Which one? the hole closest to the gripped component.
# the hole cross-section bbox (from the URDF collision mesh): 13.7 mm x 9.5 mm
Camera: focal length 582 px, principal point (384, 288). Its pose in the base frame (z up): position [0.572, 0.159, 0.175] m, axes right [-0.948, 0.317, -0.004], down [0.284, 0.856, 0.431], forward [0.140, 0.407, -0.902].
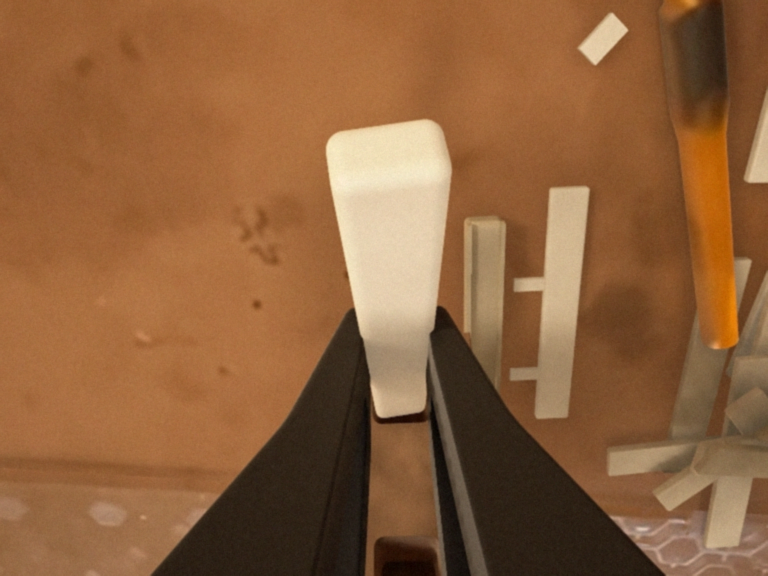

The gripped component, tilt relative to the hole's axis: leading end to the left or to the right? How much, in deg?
0°
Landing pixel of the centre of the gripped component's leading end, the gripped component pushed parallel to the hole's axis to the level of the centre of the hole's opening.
(399, 402)
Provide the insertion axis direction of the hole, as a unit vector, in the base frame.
[0.23, 0.82, -0.52]
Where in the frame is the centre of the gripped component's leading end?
(399, 401)
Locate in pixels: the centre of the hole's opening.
(401, 403)
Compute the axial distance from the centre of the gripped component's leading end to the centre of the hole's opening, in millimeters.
1 mm
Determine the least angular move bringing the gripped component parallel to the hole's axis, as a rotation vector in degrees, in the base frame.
[7, -2, 0]
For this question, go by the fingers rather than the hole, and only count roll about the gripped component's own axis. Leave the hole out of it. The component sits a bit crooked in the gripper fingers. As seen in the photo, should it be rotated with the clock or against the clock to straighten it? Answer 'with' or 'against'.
with
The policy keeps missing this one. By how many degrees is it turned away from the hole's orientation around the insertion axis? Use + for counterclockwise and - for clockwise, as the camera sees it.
7°
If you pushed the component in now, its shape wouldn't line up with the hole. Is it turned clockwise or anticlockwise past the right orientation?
It's turned anticlockwise past it.
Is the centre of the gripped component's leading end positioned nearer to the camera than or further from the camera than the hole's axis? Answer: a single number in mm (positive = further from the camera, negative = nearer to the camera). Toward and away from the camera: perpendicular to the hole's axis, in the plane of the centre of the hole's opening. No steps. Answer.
0
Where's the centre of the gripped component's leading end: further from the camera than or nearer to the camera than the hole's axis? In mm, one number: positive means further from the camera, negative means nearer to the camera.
0
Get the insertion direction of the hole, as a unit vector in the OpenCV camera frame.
[0.05, 0.55, 0.84]
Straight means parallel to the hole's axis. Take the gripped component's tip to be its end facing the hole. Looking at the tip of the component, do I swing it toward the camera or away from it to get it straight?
Toward
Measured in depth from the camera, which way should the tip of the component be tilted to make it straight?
Toward the camera
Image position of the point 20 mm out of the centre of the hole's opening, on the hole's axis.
(399, 367)
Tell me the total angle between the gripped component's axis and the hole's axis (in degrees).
8°
